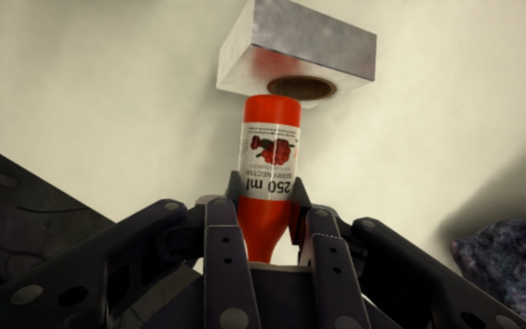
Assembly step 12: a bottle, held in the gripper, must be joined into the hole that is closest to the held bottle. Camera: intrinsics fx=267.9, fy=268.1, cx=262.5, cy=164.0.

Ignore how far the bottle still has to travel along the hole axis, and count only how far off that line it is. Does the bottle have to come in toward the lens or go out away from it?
out

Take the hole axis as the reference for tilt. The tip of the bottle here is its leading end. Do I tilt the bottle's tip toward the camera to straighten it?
No.

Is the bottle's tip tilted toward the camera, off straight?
Yes.

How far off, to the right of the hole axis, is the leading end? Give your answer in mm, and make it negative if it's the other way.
-15.0

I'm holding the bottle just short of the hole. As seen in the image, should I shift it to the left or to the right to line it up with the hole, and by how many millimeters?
To the right, 15.0 mm
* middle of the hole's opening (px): [301, 89]
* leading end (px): [273, 100]
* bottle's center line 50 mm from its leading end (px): [265, 189]
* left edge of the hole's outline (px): [271, 88]
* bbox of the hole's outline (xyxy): [271, 77, 331, 99]
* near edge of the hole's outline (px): [303, 77]
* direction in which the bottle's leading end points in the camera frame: [0.09, -1.00, -0.03]
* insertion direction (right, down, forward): [0.08, -0.99, 0.08]
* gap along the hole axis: 8.3 mm
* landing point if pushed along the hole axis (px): [274, 85]
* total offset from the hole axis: 15.6 mm
